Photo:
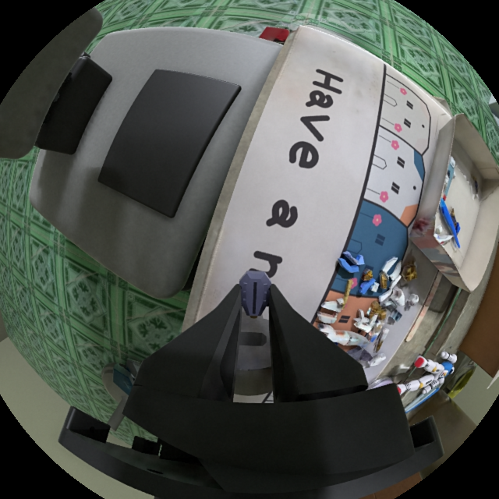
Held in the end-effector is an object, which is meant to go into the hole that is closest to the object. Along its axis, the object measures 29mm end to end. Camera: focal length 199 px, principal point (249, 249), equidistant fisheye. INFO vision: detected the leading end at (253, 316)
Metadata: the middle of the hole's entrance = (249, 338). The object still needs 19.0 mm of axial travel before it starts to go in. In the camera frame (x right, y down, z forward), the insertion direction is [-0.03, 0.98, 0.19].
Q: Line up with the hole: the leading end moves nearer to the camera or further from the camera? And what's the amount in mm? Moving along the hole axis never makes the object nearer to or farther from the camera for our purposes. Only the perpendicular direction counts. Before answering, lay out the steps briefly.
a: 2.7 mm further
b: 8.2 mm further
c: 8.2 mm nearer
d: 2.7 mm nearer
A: Leading end at (253, 316), hole at (249, 338)
Gap along the axis ≈ 19.0 mm
Pushed straight in, it lands at (252, 341)
Its miss has a component of 2.4 px nearer to the camera
Scale that way ≈ 0.89 px/mm
Offset = 2.4 / 0.89 = 2.7 mm
Answer: a
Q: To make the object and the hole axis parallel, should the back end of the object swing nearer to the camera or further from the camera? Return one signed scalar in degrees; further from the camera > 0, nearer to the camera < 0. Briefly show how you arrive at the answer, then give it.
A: If it were straight, the object would be seen about 60° from end-on
It's seen about 58° from end-on
Its back end leans 60 - 58 = 2° nearer to the camera, so its leading end points further from the camera
Answer: 2
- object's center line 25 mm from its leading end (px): (255, 278)
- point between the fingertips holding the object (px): (255, 291)
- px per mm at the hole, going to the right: 1.5
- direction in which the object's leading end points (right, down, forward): [-0.03, 0.97, 0.22]
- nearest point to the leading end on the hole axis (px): (250, 314)
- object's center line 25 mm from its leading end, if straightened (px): (255, 277)
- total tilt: 2°
